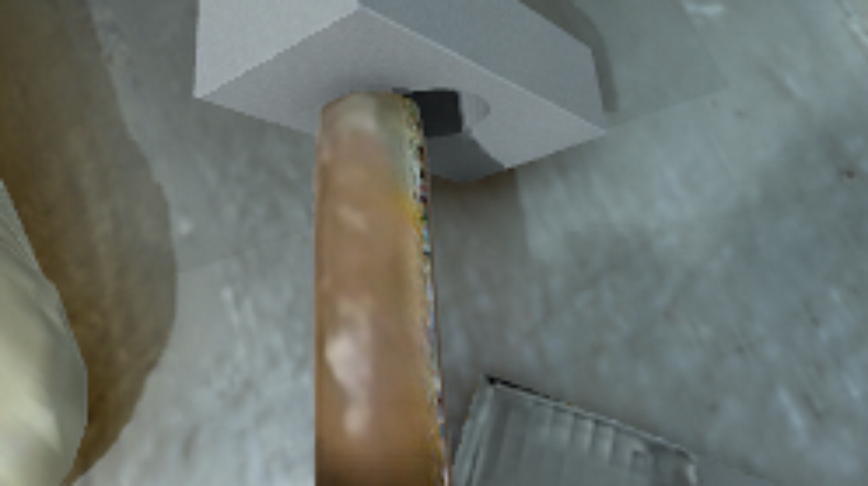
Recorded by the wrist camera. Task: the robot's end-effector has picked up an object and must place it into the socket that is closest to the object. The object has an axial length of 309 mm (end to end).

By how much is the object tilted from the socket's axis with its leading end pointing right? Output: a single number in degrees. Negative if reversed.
0

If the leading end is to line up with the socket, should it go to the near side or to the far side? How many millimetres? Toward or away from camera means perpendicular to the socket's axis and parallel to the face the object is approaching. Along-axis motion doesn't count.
Can't tell exactly from this view: somewhere between 4.0 mm to the far side and 14.0 mm to the far side. I'd look again from closer, or from another side.
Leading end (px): (368, 107)
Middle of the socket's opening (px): (429, 115)
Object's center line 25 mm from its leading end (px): (373, 201)
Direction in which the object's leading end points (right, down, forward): [-0.08, -0.88, 0.46]
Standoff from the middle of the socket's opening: 1.5 mm
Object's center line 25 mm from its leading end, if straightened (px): (374, 202)
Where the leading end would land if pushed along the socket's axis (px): (368, 101)
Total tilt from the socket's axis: 1°
